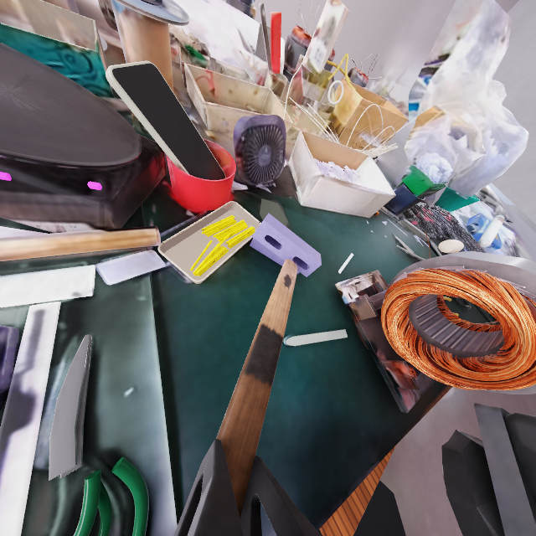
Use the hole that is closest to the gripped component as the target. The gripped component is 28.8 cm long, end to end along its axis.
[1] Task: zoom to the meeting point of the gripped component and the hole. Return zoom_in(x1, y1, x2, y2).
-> zoom_in(220, 220, 320, 320)
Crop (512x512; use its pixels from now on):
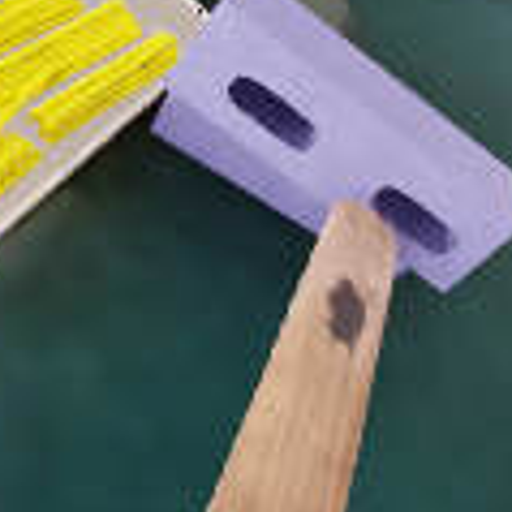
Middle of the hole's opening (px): (415, 221)
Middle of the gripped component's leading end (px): (370, 212)
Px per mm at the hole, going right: 3.7
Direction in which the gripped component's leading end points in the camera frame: [0.29, -0.65, 0.71]
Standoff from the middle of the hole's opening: 0.6 mm
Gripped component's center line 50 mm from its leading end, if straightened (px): (348, 326)
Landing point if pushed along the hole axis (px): (370, 211)

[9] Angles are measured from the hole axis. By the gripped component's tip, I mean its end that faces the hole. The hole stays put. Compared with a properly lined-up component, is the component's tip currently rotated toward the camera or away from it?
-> The tip is rotated 8° toward the camera.

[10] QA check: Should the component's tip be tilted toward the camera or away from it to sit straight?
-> The tip should be tilted 8° away from the camera.

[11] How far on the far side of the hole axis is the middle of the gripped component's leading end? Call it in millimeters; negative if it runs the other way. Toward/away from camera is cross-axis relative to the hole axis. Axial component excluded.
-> -1.4

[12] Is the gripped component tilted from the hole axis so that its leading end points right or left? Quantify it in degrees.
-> Right, 4°

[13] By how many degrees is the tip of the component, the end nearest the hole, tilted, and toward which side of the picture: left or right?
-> 4° to the right
